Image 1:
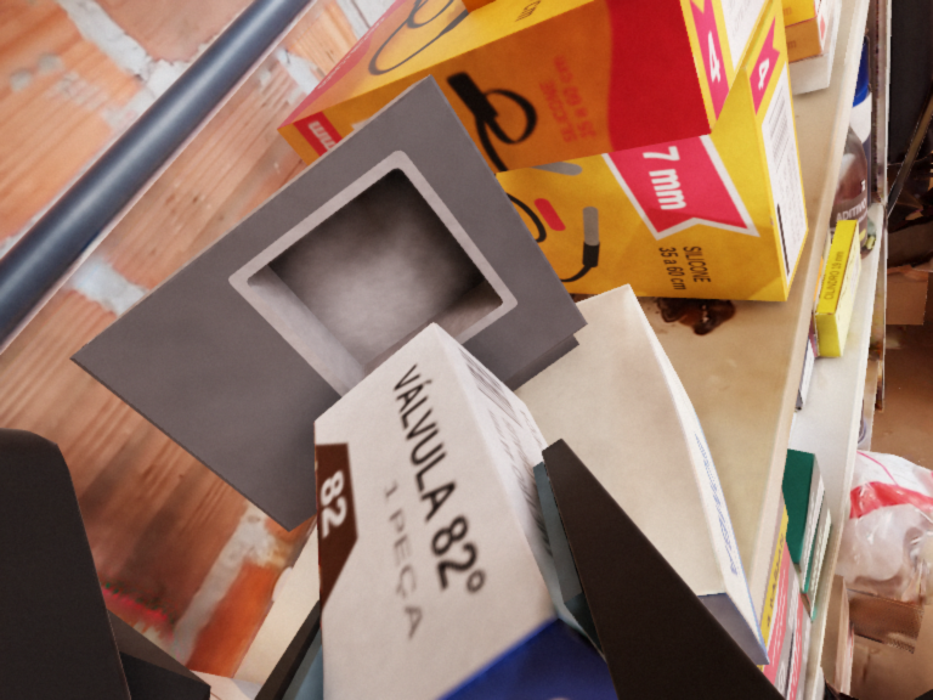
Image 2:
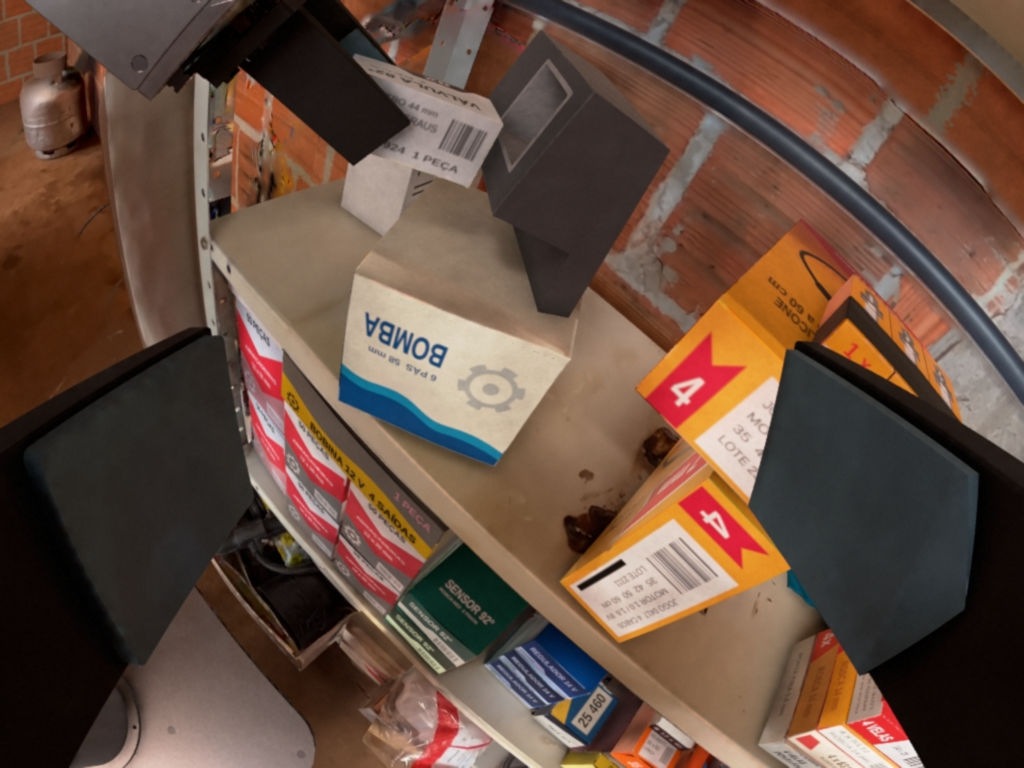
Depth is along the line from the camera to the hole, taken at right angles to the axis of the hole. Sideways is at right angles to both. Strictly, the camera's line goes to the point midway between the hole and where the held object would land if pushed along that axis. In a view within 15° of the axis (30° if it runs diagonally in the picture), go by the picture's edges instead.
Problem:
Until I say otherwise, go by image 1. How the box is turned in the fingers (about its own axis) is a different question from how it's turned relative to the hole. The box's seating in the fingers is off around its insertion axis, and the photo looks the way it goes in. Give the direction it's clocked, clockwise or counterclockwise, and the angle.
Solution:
counterclockwise, 5.4°
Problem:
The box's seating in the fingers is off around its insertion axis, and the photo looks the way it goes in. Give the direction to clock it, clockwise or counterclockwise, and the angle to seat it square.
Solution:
clockwise, 5.4°
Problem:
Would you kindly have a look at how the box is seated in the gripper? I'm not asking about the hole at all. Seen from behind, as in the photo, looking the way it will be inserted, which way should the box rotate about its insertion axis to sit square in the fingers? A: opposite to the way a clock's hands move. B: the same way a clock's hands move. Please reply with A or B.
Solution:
B
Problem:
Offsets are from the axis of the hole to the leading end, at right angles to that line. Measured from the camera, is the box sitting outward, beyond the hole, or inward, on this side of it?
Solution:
Outward
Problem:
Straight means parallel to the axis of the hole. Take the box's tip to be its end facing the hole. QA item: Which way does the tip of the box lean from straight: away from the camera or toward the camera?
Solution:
The tip leans 4.8° toward the camera.
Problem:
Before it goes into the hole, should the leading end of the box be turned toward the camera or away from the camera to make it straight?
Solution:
away
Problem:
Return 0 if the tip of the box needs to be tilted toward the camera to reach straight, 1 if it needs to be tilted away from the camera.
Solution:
1
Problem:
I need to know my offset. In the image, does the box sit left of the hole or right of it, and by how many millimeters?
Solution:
Right of it, 5 mm
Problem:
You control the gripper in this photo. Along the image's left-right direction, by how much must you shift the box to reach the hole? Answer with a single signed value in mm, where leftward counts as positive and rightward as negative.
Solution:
+5 mm
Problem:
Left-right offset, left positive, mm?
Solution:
-5 mm
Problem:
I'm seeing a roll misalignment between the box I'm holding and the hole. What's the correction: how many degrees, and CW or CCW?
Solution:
4.9° CW
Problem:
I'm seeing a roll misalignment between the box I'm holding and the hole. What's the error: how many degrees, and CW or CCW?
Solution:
4.9° CCW
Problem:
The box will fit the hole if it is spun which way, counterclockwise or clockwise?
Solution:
clockwise
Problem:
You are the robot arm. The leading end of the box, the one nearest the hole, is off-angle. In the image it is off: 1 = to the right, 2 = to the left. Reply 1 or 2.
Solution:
2
